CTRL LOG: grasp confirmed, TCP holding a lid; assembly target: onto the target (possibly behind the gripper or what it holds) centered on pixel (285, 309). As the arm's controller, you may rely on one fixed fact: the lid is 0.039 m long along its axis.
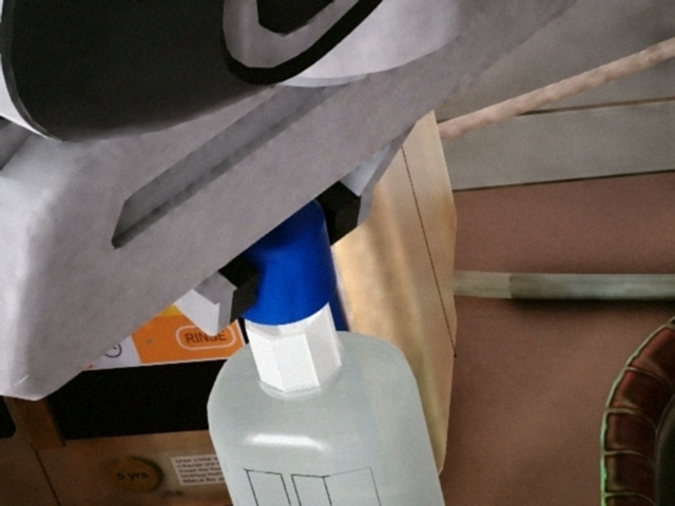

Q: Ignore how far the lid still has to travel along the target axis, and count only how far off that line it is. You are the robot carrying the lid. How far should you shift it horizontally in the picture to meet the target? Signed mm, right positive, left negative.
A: -0.8 mm

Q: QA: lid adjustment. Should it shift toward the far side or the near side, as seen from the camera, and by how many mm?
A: Near side, 4.0 mm

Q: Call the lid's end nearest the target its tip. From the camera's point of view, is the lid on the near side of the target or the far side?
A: The far side.

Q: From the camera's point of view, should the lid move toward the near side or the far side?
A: Toward the near side.

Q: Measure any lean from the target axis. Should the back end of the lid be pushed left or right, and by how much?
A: Left, 2°

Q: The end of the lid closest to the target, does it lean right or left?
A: It leans left.
